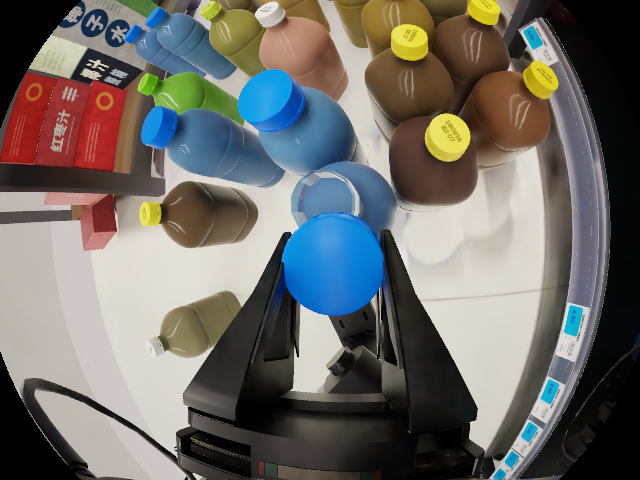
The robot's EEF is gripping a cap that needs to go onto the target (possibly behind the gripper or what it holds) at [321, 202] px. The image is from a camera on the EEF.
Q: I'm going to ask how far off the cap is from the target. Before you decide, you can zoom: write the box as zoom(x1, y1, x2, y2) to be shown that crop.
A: zoom(220, 140, 470, 390)
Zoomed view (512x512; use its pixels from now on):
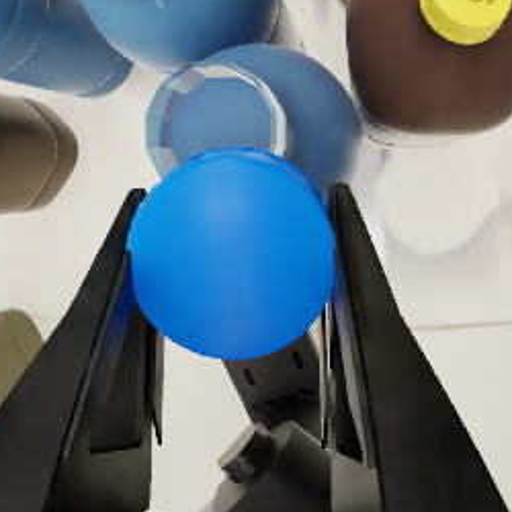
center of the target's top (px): [207, 128]
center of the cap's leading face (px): [236, 242]
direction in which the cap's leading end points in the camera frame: [0.14, -0.15, 0.98]
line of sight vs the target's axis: 19 degrees
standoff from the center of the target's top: 12.6 mm
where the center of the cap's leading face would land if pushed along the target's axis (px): [248, 235]
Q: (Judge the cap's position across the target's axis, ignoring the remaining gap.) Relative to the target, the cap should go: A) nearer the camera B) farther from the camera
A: B
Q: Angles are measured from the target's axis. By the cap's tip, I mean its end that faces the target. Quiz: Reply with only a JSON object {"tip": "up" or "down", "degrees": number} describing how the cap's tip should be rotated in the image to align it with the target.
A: {"tip": "down", "degrees": 5}
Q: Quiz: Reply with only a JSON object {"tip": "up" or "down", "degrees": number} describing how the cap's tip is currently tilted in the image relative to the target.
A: {"tip": "up", "degrees": 5}
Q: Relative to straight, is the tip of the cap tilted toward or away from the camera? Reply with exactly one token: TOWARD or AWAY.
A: AWAY
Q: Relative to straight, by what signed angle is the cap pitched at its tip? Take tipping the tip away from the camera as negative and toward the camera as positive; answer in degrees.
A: -10°
